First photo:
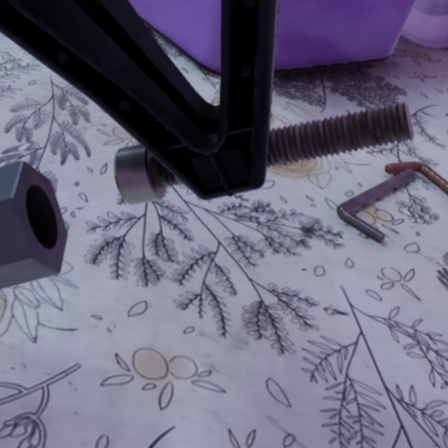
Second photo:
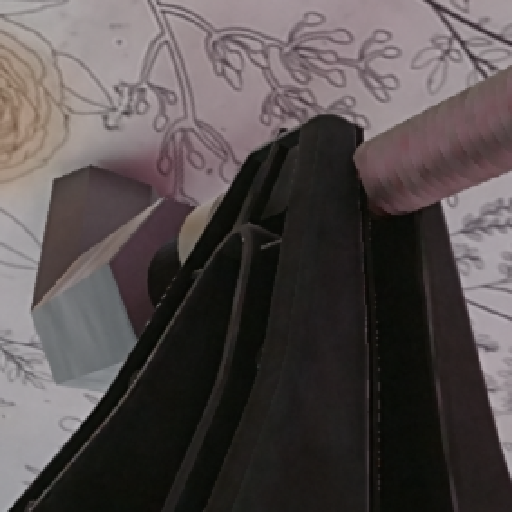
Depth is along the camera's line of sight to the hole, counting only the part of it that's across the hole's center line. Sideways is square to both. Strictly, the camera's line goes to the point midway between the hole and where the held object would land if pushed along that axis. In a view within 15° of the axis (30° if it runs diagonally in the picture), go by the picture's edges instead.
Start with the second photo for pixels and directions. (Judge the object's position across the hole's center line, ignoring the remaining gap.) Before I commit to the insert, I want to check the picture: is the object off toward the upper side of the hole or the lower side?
It's off toward the upper side in the picture.
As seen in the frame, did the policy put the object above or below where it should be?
Above
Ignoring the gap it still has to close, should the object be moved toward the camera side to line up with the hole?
No
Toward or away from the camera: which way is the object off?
Toward the camera
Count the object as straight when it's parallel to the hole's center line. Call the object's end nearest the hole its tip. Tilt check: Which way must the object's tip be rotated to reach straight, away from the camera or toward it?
The tip must be rotated 6° away from the camera.
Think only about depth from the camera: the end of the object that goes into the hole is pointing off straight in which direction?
Toward the camera
